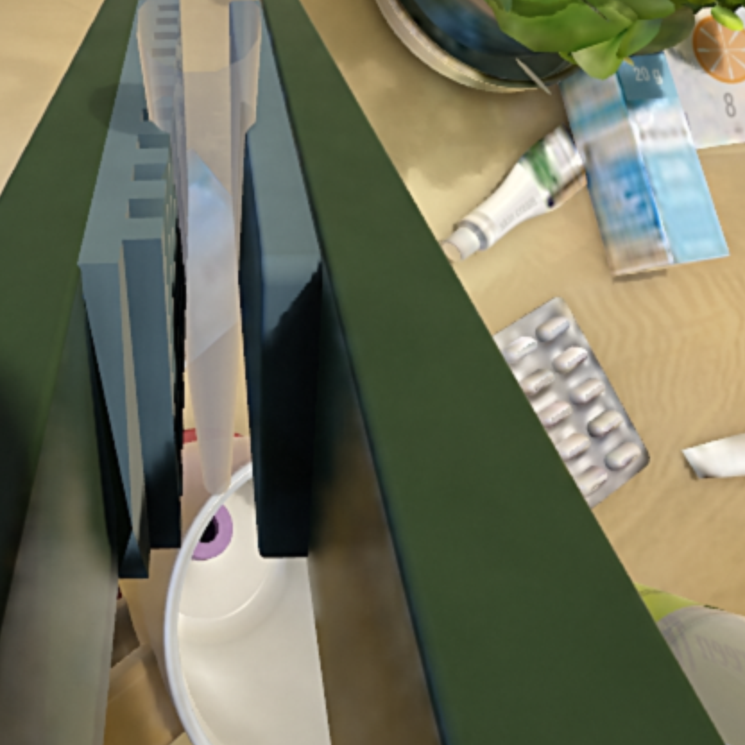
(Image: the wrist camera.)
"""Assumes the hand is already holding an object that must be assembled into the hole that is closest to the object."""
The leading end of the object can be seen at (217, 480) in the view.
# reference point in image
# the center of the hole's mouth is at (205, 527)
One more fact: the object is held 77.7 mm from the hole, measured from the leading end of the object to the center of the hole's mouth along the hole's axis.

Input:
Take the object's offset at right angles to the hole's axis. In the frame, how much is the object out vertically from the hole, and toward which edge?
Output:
7.3 mm, toward the top edge
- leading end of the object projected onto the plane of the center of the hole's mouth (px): (203, 504)

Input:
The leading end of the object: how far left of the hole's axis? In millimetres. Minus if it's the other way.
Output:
0.7

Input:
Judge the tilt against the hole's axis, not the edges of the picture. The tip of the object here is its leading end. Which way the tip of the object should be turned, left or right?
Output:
It should be turned to the left.

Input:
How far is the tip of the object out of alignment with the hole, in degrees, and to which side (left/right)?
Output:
4 degrees, right

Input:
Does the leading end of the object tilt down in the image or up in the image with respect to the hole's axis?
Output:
down

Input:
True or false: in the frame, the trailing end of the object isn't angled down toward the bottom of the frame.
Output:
True
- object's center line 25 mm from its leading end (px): (216, 466)
